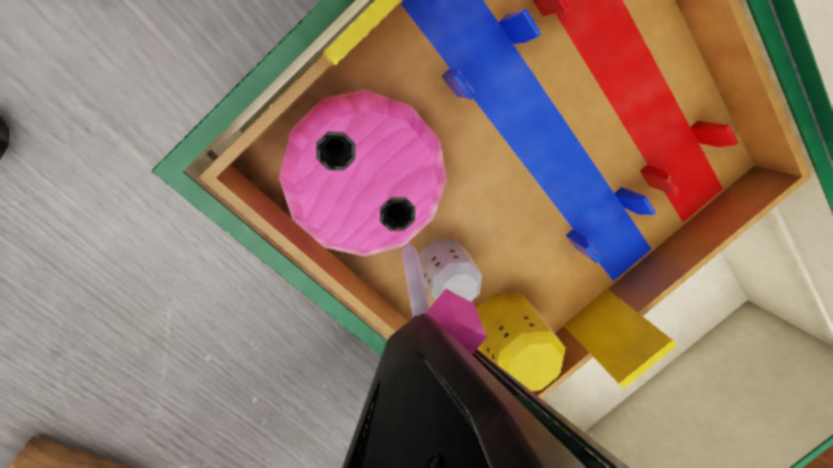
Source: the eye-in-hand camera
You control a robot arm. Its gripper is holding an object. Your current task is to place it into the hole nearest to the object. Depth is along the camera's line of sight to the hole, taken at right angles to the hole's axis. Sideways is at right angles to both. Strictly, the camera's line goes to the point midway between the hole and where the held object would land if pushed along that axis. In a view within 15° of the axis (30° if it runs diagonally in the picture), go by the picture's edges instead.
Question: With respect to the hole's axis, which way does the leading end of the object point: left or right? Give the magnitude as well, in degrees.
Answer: Right, 7°
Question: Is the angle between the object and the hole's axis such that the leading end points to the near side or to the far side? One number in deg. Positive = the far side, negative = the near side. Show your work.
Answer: Leading end at (408, 245)
30 mm back along its center line: (421, 311)
If it were straight, that would be at (434, 299)
The difference has a component of 5.7 px to the far side
At about 4.06 px/mm, that's 5.7 / 4.06 = 1.4 mm
Its tail end leans asin(1.4 / 30) = 3° that way, so its leading end points to the near side
Answer: -3
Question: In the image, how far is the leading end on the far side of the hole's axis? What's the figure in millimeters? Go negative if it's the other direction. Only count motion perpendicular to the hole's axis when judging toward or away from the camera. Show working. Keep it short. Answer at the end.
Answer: Leading end at (408, 245), hole at (397, 214)
Gap along the axis ≈ 6.4 mm
Pushed straight in, it lands at (403, 237)
Its miss has a component of 23.3 px to the far side
Scale that way ≈ 3.29 px/mm
Offset = 23.3 / 3.29 = 7.1 mm
Answer: 7.1
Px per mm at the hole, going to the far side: 3.4
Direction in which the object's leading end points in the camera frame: [-0.11, -0.44, 0.89]
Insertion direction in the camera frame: [-0.20, -0.35, 0.91]
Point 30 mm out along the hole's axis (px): (420, 257)
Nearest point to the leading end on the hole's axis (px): (401, 221)
